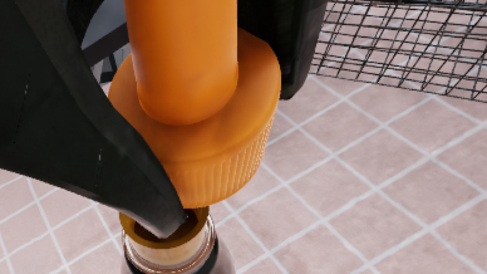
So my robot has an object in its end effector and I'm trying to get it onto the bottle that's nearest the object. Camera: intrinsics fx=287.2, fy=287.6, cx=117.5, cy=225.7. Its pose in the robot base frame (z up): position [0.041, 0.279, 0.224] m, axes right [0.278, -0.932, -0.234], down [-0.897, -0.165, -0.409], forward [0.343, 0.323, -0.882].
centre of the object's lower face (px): [191, 146]
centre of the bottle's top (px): [162, 206]
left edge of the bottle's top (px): [118, 211]
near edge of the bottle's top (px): [165, 249]
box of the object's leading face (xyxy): [127, 89, 265, 209]
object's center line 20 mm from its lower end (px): [183, 84]
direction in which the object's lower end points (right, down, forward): [0.30, 0.28, 0.91]
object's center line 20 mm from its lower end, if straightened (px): [190, 70]
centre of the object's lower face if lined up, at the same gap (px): [155, 174]
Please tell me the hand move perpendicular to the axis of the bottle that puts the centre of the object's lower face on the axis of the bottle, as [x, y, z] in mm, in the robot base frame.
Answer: [-8.7, 6.6, 0.0]
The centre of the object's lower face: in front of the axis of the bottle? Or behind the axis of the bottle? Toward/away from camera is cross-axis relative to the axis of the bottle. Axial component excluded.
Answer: behind
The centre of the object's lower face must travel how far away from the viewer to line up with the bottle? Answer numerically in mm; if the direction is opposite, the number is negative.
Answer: -6
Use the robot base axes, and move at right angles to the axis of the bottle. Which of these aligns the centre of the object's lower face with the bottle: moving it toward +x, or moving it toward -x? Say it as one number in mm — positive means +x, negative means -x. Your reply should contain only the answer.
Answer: -9
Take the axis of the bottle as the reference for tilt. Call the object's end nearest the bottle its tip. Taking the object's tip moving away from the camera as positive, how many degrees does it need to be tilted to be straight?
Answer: -8°
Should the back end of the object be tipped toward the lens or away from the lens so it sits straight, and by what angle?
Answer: Away from the lens, 8°
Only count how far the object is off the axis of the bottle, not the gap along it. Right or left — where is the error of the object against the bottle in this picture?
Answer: Right
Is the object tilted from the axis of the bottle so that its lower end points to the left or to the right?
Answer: right
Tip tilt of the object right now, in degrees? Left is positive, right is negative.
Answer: -4°
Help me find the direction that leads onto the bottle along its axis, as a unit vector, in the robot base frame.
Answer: [0.00, 0.00, -1.00]
